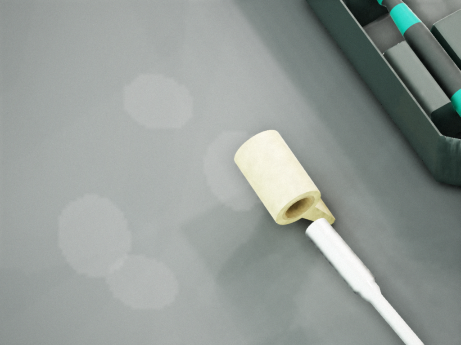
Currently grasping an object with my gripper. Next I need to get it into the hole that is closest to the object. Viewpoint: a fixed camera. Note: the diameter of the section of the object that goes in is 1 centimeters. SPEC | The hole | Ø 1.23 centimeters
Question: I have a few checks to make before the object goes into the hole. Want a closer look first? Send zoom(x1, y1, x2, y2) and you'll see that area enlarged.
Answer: zoom(250, 150, 410, 310)
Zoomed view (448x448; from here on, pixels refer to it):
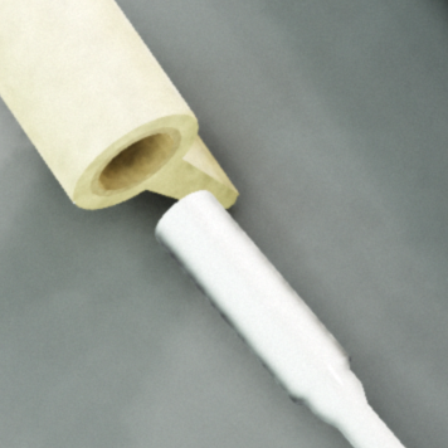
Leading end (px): x=183, y=215
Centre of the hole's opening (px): x=135, y=162
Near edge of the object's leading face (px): x=174, y=203
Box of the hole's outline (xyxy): [98, 133, 173, 190]
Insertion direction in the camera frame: [-0.51, -0.75, 0.42]
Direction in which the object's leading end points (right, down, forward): [-0.57, -0.68, 0.46]
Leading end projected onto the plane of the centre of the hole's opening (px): x=146, y=162
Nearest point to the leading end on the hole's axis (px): x=172, y=215
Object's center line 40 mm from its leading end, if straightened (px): x=338, y=440
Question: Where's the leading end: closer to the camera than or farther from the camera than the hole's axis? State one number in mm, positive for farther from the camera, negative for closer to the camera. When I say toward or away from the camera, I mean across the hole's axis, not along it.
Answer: 2.4
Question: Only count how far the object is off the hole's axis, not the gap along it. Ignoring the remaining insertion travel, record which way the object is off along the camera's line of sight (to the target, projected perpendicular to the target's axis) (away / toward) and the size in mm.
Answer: Away, 2.4 mm
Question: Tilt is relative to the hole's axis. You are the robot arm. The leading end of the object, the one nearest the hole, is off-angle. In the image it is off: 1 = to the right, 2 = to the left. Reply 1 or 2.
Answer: 2
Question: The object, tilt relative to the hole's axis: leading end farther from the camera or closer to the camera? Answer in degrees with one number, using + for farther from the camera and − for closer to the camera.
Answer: 2
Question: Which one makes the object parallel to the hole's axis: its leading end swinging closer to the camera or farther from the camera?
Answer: Closer
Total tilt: 6°
